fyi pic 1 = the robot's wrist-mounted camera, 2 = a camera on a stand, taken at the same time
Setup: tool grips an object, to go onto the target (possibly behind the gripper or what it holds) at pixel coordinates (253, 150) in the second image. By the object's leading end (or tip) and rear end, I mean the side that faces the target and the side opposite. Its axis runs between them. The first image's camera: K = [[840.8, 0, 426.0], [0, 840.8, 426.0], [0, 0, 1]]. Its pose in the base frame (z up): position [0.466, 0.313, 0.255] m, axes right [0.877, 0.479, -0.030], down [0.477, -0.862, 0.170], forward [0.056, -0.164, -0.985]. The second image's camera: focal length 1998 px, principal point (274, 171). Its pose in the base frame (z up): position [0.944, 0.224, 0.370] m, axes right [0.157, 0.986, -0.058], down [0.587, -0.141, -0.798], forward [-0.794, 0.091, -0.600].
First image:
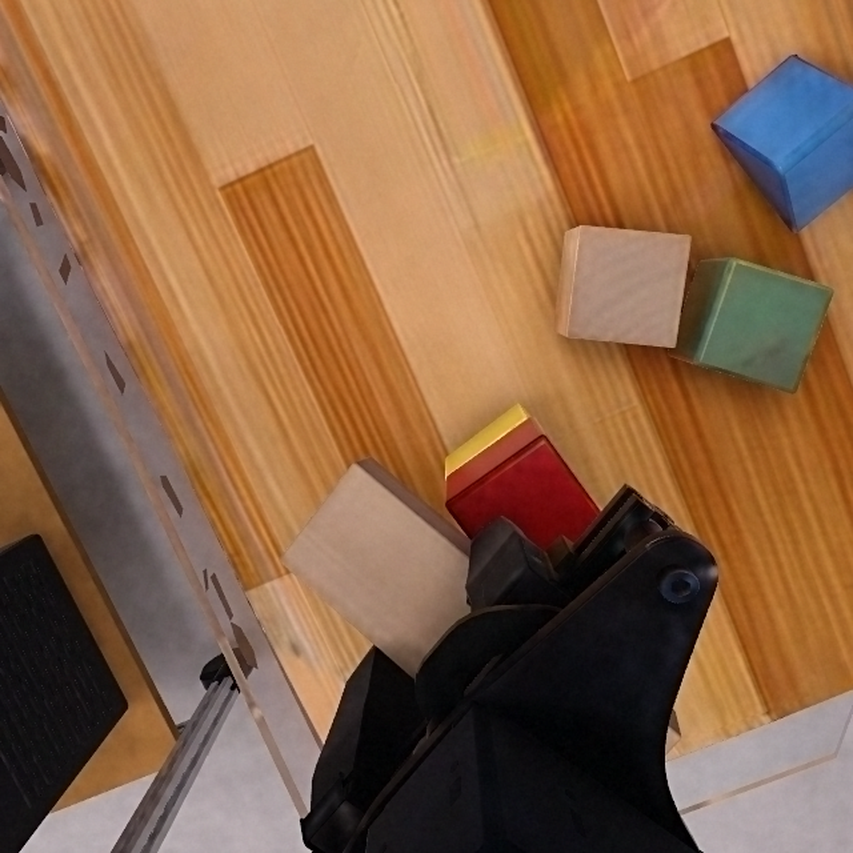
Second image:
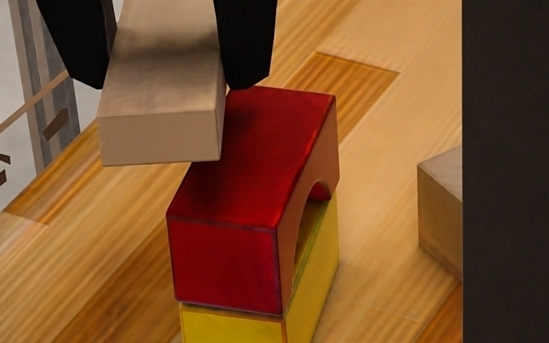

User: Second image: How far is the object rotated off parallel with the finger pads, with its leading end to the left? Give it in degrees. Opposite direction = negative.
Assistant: 0
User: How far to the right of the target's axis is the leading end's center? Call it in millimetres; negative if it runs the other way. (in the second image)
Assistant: -20
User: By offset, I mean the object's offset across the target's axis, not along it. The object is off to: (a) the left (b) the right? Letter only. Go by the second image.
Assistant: a
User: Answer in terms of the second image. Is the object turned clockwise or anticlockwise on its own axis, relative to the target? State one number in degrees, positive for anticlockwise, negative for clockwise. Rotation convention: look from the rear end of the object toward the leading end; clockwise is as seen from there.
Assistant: 16
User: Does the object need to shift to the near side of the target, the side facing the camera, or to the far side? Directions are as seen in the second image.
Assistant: near
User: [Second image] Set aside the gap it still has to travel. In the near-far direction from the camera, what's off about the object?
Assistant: It's too far from the camera.
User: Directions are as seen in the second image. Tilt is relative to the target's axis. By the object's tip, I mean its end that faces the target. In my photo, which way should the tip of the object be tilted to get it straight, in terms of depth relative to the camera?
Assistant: Away from the camera
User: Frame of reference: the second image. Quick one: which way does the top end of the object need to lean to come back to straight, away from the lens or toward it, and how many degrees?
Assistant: Toward the lens, 12°
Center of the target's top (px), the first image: (566, 569)
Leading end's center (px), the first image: (479, 626)
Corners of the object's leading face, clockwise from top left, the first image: (370, 454), (676, 711), (592, 803), (298, 547)
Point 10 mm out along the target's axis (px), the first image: (572, 584)
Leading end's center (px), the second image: (172, 94)
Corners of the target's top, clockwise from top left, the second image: (232, 79), (337, 92), (275, 228), (162, 213)
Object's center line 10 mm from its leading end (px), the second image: (168, 58)
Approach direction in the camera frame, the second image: [0.06, 0.80, 0.60]
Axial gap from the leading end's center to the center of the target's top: 12 mm
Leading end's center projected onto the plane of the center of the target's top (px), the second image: (175, 130)
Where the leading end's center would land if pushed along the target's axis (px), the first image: (478, 606)
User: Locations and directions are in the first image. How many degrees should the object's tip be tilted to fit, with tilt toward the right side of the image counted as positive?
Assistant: -8°
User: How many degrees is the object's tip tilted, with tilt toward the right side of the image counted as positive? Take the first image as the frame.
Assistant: 8°
